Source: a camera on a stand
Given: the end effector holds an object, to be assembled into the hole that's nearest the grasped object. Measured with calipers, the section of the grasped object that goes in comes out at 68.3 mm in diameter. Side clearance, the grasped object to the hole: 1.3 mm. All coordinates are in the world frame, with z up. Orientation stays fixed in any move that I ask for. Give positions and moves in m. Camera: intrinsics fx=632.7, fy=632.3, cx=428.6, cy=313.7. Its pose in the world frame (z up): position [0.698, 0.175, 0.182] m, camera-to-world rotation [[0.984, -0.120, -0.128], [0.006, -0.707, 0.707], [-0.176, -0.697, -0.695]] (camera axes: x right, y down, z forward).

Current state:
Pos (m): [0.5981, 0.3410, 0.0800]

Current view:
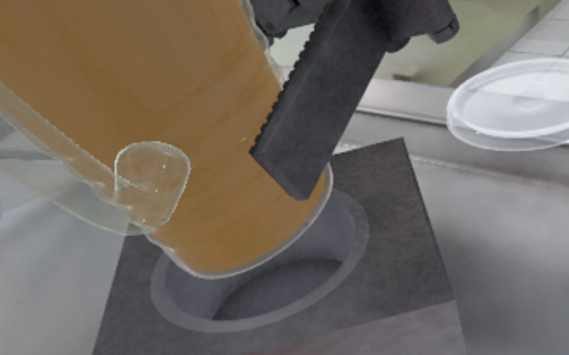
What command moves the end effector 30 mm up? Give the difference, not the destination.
[0.0000, 0.0000, 0.0300]
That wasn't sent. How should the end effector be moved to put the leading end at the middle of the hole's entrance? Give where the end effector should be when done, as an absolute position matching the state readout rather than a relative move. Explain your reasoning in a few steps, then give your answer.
Now at [0.5981, 0.3410, 0.0800]
Move by [-0.0005, -0.0088, -0.0088]
x: 0.5981 - 0.0005 = 0.5976
y: 0.3410 - 0.0088 = 0.3322
z: 0.0800 - 0.0088 = 0.0712
Final answer: [0.5976, 0.3322, 0.0712]
